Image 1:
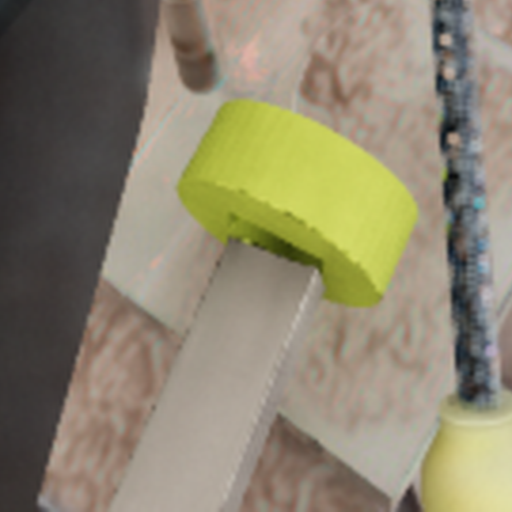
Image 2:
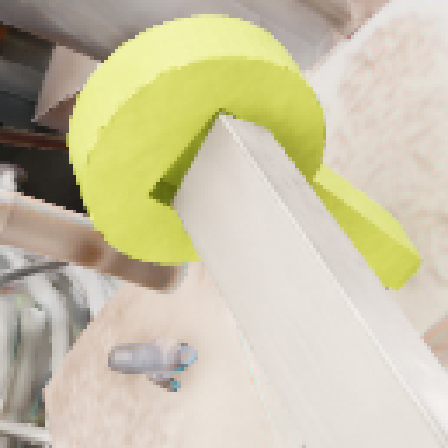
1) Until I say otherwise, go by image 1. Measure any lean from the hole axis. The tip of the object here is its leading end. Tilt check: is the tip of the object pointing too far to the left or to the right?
left
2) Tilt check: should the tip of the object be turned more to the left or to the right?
right
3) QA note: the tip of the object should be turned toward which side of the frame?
Right
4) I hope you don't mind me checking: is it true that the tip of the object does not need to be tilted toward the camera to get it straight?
No
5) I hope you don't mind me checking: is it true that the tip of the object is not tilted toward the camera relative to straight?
Yes
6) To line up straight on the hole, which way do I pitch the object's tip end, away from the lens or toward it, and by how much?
Toward the lens, 2°
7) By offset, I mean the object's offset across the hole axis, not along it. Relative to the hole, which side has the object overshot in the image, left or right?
Right
